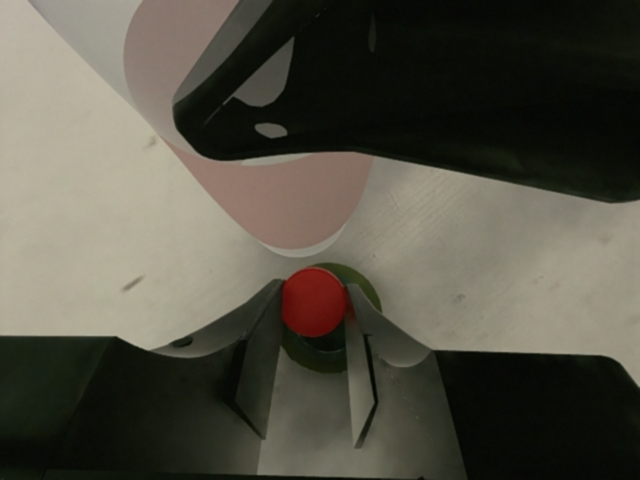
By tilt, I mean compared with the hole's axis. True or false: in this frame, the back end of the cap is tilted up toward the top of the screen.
False
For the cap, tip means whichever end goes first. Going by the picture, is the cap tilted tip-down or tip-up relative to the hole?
tip-up
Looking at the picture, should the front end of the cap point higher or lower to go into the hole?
lower
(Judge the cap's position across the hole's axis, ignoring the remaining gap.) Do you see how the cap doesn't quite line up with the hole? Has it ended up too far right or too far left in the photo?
It's ended up too far left.
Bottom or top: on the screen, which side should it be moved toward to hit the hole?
bottom
